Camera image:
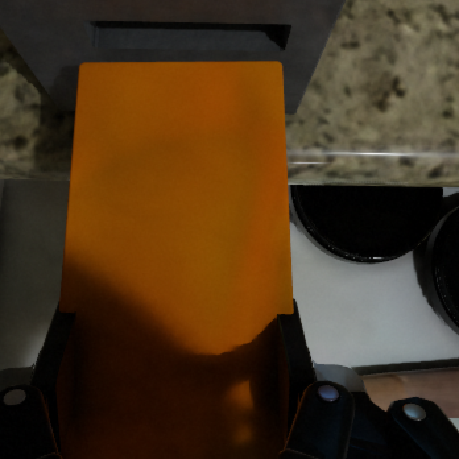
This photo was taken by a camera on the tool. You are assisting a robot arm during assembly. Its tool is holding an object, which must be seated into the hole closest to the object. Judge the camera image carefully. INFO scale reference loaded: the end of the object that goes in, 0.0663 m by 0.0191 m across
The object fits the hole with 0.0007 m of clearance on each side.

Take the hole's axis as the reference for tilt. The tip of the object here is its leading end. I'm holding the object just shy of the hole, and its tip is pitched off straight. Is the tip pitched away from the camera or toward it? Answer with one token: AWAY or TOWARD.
TOWARD
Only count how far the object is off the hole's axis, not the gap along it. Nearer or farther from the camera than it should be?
farther
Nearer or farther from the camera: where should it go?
nearer
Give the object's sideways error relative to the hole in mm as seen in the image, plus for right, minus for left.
-1.6 mm
